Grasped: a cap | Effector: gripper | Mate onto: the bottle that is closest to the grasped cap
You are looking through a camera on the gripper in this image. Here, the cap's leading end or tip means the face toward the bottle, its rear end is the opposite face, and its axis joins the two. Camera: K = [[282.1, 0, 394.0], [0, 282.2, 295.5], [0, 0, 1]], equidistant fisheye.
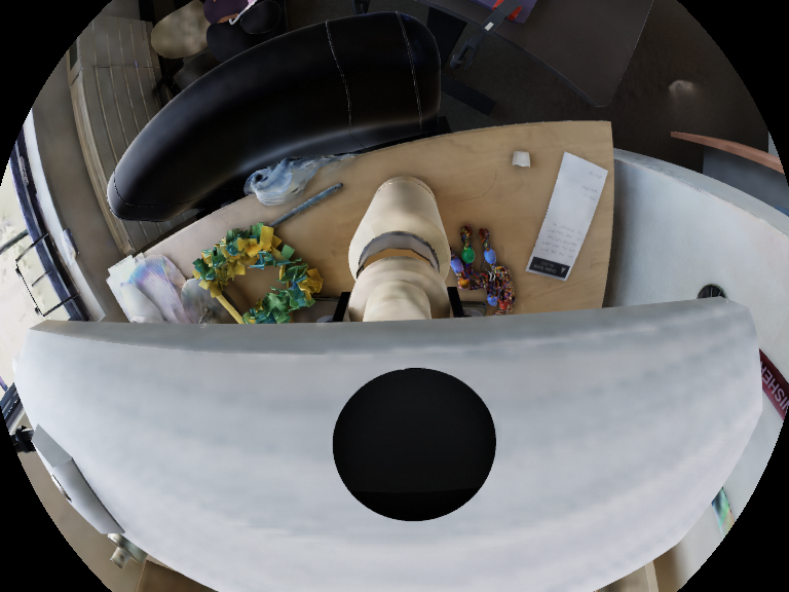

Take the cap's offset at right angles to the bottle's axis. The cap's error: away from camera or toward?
Away from the camera.
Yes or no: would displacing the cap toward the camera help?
Yes
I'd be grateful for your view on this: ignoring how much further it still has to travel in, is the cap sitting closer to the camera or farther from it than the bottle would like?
farther
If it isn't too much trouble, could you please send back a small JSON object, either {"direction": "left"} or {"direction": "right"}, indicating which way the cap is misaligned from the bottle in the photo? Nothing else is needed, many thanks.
{"direction": "right"}
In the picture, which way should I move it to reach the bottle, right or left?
left
